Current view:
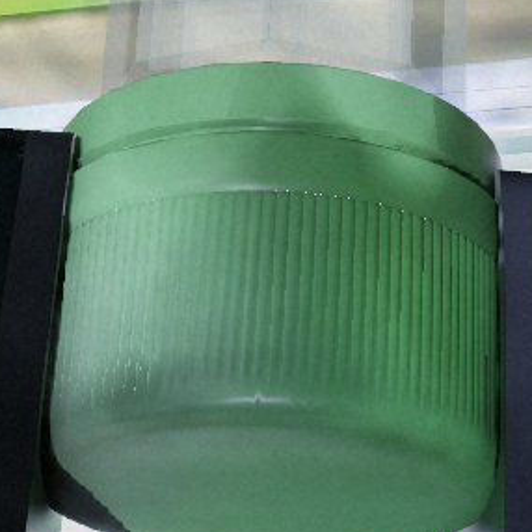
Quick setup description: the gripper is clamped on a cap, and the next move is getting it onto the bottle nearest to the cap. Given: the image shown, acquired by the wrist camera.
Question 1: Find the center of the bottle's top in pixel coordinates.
[281, 118]
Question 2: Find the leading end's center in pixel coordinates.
[279, 168]
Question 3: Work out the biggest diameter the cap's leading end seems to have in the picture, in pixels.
447
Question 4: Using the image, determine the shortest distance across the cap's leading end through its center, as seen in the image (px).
198
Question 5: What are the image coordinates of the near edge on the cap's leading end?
[284, 58]
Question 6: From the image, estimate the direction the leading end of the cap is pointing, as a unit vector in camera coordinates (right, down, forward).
[0.01, -0.85, 0.53]
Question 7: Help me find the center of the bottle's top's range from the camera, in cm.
11.4 cm
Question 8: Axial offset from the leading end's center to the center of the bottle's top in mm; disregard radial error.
3.0 mm
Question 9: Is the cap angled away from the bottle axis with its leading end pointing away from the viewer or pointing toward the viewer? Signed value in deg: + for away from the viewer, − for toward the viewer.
4
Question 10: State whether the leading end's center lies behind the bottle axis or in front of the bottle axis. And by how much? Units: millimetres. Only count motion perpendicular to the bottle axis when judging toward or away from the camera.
0.2 mm behind
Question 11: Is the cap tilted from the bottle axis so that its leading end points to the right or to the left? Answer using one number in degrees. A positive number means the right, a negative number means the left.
0
